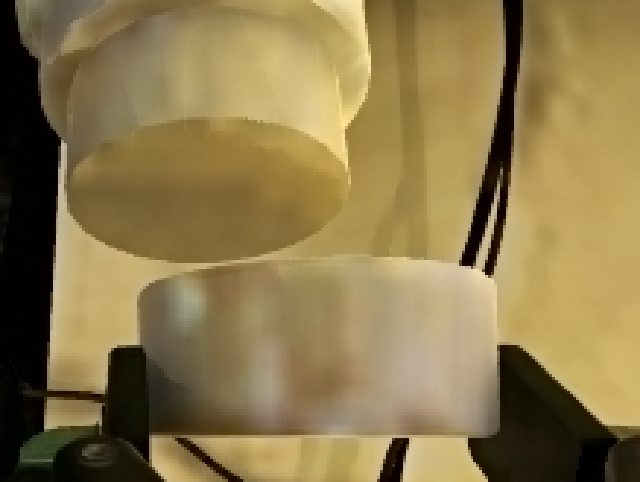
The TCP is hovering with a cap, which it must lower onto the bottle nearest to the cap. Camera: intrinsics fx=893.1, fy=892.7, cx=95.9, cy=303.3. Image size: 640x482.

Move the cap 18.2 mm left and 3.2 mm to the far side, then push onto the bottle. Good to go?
Not yet. Tilt the cap's back end 15° to the near side, pivoting on its leading end. Then make that move, and guide it straight on.
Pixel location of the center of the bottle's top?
(205, 200)
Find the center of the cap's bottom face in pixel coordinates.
(308, 288)
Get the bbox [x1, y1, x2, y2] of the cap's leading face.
[138, 253, 492, 312]
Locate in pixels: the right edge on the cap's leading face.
(489, 283)
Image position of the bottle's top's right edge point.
(351, 189)
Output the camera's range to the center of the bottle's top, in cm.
17.9 cm
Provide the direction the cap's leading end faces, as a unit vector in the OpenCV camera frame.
[0.00, -0.99, 0.15]
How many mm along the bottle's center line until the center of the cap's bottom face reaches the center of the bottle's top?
21.9 mm
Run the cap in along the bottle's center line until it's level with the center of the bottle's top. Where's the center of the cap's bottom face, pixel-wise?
(299, 185)
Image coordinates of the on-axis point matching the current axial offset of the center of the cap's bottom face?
(208, 301)
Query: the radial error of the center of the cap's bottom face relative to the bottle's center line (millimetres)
18.5 mm
